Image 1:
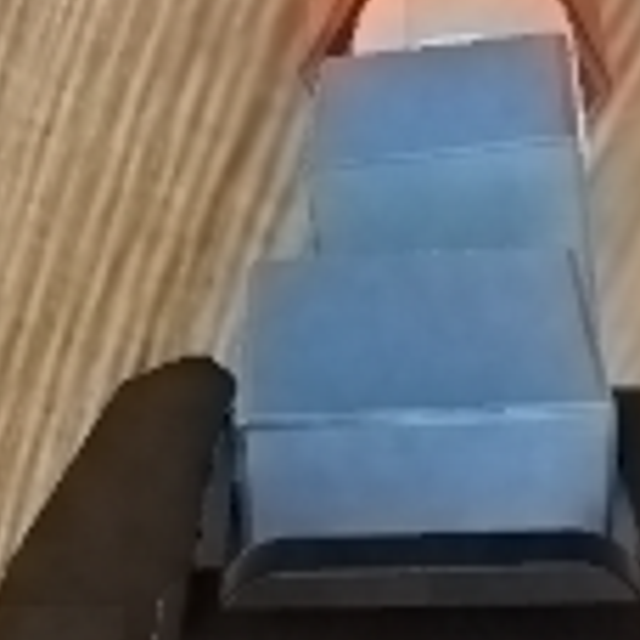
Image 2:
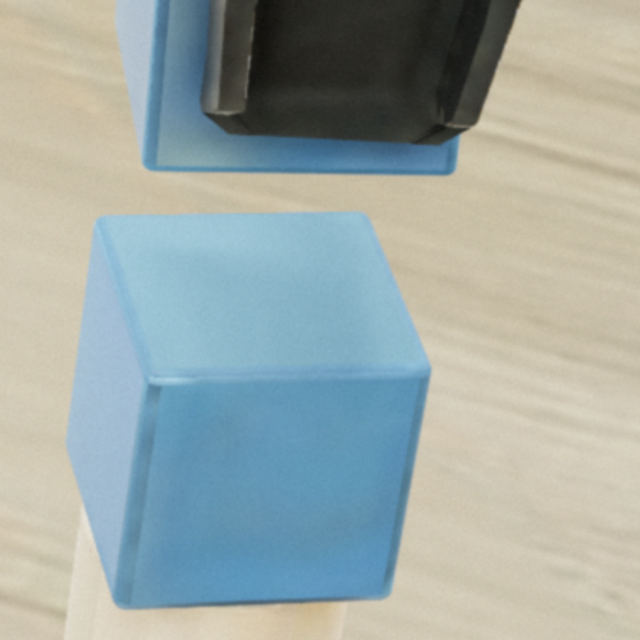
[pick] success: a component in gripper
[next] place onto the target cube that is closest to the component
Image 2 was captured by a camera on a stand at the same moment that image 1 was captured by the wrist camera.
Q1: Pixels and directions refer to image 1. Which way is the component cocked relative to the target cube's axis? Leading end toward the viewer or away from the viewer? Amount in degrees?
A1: Away, 2°

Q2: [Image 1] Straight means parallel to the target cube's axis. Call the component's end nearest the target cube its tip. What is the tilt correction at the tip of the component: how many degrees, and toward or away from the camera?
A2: 2° toward the camera

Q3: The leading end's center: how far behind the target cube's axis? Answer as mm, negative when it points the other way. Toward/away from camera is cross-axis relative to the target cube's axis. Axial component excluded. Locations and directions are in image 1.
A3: -1.5

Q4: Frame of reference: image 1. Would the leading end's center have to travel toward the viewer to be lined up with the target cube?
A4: No

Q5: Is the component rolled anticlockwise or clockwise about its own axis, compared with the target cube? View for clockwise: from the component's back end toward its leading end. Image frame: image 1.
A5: Clockwise

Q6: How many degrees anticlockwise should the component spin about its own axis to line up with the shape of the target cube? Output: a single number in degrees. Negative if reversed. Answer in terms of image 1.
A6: 7

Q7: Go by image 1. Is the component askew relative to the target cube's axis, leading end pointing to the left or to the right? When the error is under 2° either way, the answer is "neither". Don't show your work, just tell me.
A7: Left

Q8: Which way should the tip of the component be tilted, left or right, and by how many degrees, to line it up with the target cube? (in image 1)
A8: Right, 3 degrees

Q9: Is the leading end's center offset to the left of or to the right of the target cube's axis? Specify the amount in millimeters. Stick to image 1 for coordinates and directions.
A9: Left, 3.6 mm
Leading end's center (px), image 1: (418, 396)
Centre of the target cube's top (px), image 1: (457, 280)
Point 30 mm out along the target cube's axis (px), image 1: (456, 441)
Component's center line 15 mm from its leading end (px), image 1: (424, 483)
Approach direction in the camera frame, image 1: [0.01, -0.52, 0.86]
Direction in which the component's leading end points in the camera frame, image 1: [-0.05, -0.48, 0.87]
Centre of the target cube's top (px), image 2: (261, 288)
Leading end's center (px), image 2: (281, 99)
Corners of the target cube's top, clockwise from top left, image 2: (90, 210), (369, 205), (438, 369), (146, 377)
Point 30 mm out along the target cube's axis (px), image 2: (300, 35)
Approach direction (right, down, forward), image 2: [-0.12, 0.83, 0.54]
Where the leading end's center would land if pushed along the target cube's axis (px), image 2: (249, 308)
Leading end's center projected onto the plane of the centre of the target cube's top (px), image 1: (422, 267)
